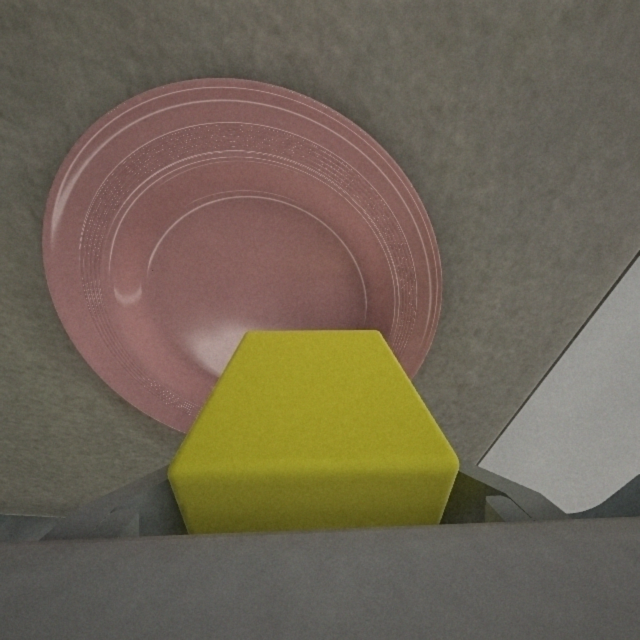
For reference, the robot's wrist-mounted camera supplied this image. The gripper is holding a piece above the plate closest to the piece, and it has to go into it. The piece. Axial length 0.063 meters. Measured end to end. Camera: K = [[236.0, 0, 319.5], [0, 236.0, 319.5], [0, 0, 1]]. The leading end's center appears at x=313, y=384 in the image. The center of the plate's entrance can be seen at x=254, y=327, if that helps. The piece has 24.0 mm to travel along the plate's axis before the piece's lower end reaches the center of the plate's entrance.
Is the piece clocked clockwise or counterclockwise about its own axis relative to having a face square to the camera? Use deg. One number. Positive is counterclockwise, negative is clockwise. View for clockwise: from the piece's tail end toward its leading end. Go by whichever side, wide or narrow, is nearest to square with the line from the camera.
-1

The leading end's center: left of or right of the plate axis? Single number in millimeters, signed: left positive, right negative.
-34

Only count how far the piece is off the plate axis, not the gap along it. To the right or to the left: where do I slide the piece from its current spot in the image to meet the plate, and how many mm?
To the left, 34 mm

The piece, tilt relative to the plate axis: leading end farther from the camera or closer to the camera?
Farther

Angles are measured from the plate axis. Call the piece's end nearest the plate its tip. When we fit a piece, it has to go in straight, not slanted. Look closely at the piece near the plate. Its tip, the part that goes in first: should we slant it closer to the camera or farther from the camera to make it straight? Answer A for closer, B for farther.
A

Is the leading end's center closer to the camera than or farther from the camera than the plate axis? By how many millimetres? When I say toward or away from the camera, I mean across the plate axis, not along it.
12 mm farther

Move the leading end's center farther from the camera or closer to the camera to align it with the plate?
Closer
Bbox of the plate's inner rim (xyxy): [48, 88, 435, 445]
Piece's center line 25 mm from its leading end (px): x=314, y=425
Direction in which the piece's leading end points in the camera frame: [-0.04, -0.39, 0.92]
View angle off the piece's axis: 38°
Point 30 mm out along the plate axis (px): x=239, y=360
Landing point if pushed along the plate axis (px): x=312, y=356
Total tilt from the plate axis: 3°
